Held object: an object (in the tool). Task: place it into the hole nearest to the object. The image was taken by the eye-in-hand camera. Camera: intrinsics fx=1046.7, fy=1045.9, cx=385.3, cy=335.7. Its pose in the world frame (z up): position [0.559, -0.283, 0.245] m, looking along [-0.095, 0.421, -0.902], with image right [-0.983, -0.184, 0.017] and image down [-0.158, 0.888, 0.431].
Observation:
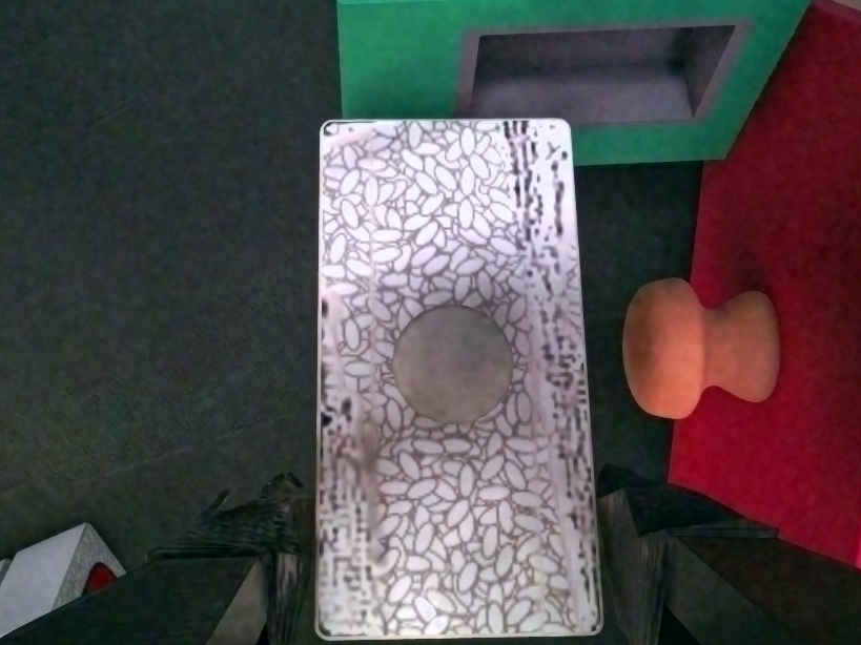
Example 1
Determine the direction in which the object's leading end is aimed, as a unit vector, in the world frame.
[0.15, -0.78, -0.60]
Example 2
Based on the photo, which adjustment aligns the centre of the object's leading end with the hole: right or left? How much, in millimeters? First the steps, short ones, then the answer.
Leading end at (440, 146), hole at (593, 79)
Gap along the axis ≈ 7.4 mm
Pushed straight in, it lands at (436, 105)
Its miss has a component of 159.0 px left
Scale that way ≈ 6.77 px/mm
Offset = 159.0 / 6.77 = 23.5 mm
Answer: Right, 23.5 mm
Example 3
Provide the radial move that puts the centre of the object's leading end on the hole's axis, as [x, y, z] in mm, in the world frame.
[-21.8, -8.4, 2.3]
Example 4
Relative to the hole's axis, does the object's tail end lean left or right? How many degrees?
Left, 4°
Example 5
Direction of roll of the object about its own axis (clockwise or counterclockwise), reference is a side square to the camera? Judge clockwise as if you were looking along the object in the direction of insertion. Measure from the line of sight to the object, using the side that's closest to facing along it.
Clockwise
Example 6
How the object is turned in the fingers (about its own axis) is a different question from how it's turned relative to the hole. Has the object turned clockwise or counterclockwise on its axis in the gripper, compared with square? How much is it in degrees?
Clockwise, 1°
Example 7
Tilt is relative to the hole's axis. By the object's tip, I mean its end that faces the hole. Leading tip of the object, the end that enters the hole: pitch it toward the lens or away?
Away
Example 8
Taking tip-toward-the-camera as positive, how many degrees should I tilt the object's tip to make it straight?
-11 degrees
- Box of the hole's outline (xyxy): [467, 25, 736, 128]
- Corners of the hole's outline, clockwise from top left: (479, 35), (736, 25), (692, 118), (467, 128)
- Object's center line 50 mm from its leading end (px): (450, 485)
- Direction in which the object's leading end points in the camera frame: [-0.02, -0.98, 0.20]
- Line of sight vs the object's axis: 68°
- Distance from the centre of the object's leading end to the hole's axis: 23.5 mm
